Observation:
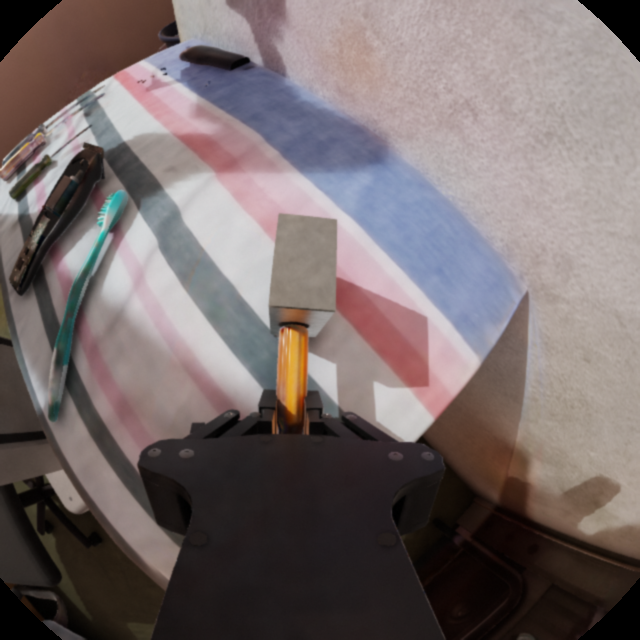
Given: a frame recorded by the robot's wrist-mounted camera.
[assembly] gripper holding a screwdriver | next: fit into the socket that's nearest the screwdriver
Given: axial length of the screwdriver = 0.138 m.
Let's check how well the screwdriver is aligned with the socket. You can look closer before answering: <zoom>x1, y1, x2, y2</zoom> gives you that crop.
<zoom>180, 300, 330, 450</zoom>
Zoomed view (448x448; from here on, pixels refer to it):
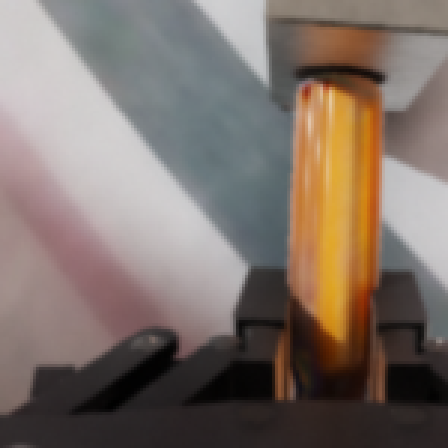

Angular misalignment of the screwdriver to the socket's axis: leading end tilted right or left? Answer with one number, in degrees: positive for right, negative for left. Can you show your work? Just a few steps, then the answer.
Leading end at (340, 77)
50 mm back along its center line: (330, 383)
If it were straight, that would be at (325, 381)
The difference has a component of 5.1 px right
At about 6.32 px/mm, that's 5.1 / 6.32 = 0.8 mm
Its back end leans asin(0.8 / 50) = 1° that way, so its leading end points left
Answer: -1
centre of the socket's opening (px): (340, 76)
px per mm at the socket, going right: 5.9
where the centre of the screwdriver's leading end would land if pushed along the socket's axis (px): (341, 72)
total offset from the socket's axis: 2.8 mm
